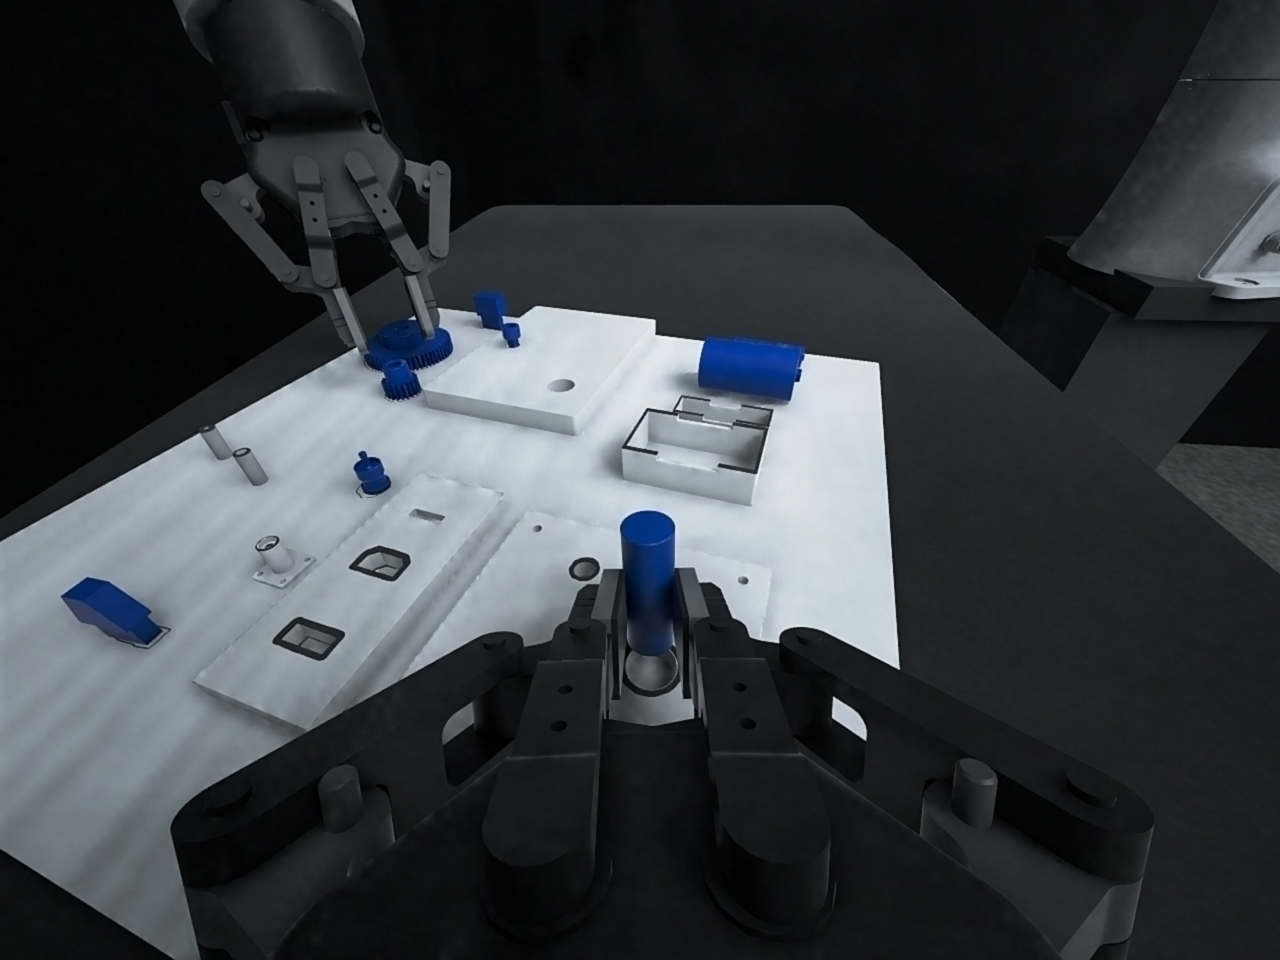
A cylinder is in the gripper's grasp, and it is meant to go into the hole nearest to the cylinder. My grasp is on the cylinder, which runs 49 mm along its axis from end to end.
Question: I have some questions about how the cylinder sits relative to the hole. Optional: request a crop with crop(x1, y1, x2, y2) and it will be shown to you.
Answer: crop(540, 480, 760, 700)
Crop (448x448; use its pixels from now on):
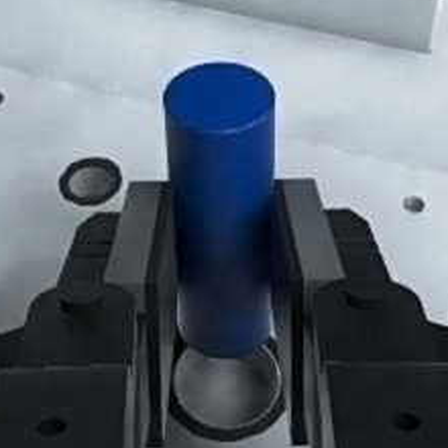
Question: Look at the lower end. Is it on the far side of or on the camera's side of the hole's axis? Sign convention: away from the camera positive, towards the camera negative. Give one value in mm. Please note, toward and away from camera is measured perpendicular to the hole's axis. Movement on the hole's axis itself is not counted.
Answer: +8.9
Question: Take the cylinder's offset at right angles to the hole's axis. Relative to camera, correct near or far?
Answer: Near
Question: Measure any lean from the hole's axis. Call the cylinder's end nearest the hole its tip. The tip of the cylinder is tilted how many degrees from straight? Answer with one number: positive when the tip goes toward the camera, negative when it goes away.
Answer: +6°
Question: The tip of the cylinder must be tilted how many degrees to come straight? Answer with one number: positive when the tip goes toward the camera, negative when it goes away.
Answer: -6°
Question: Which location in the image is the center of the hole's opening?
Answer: [226, 377]
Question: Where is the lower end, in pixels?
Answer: [225, 321]
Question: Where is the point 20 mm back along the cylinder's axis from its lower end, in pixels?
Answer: [223, 238]
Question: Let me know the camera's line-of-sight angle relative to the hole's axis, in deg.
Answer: 30
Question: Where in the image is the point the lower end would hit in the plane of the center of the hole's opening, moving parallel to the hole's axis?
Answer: [225, 329]
